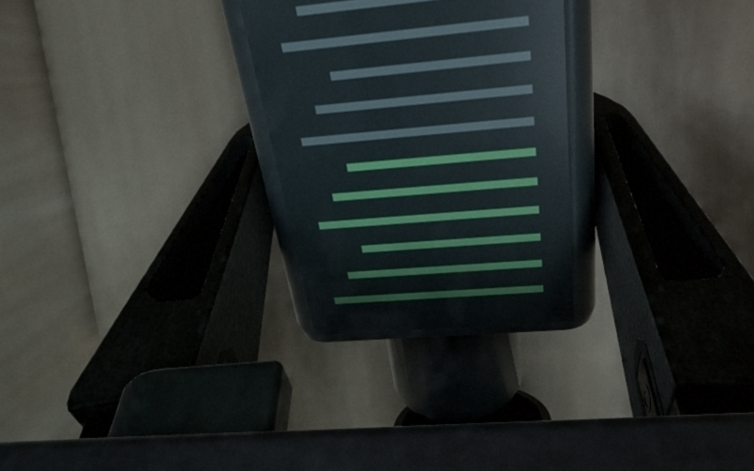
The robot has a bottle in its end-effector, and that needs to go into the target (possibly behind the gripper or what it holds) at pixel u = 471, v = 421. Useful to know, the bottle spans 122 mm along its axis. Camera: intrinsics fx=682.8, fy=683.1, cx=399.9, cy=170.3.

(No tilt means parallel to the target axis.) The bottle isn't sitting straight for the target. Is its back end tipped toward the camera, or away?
Toward

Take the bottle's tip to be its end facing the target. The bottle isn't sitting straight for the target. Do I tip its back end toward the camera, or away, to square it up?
Away

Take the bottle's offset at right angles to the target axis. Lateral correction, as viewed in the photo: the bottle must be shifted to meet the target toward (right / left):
Right

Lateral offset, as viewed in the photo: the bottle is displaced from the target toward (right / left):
Left

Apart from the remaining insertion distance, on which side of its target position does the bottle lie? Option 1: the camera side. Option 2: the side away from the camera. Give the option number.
2

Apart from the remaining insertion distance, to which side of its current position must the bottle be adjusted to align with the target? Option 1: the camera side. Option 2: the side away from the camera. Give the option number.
1
